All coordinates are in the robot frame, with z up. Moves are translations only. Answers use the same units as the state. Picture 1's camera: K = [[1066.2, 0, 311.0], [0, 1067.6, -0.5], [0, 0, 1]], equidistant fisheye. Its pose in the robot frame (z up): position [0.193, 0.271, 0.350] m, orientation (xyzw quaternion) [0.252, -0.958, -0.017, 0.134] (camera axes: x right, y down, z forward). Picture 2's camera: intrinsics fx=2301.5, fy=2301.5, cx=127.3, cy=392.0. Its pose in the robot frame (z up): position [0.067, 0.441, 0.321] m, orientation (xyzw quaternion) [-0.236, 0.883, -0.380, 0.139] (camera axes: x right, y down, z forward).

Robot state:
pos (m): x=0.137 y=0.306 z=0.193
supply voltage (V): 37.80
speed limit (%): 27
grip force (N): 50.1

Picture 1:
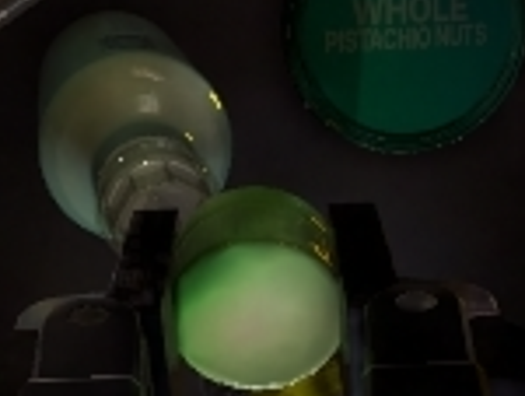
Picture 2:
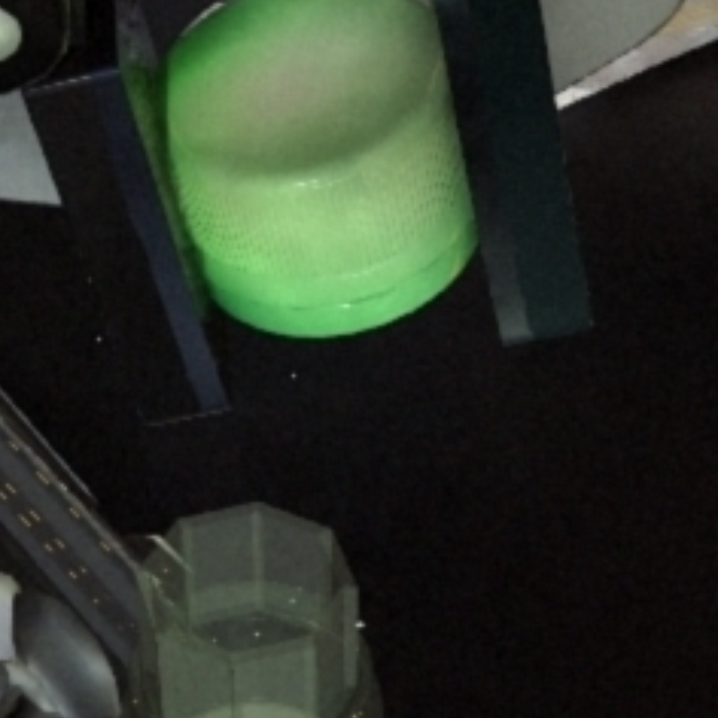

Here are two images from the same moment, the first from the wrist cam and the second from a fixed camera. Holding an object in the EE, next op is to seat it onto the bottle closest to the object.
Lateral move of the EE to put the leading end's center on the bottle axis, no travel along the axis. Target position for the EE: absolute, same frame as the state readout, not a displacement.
x=0.141 y=0.316 z=0.193
